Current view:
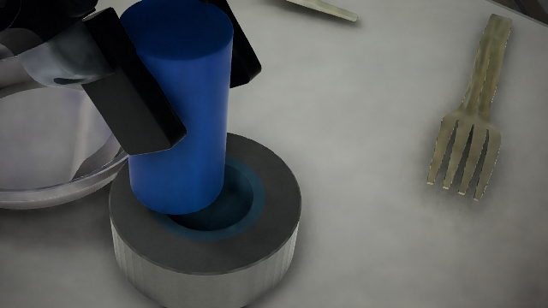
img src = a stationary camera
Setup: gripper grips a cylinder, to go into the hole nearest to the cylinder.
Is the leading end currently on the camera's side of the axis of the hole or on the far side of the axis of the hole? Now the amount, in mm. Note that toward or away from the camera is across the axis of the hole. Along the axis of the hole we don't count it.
Far side, 2.5 mm
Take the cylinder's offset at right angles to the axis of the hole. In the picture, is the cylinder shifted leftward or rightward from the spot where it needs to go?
It's shifted leftward.
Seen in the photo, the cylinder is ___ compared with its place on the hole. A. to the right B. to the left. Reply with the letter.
B
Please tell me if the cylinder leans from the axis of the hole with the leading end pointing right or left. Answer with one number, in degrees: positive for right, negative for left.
-1
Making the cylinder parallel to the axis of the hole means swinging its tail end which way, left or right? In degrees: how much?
Left, 1°
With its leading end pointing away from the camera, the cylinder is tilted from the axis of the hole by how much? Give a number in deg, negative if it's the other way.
+1
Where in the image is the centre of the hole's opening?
(206, 194)
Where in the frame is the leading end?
(177, 179)
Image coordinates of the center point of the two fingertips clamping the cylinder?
(198, 112)
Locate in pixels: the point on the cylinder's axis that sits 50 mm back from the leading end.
(178, 54)
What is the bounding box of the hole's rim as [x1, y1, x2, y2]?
[159, 161, 253, 230]
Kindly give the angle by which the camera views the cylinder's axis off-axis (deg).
42°
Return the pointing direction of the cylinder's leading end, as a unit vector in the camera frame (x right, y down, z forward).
[-0.11, 0.70, 0.71]
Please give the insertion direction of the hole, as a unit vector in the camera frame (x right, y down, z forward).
[-0.09, 0.71, 0.70]
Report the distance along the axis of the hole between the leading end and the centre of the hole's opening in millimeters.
4.4 mm
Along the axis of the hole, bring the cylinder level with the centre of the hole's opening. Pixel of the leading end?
(177, 188)
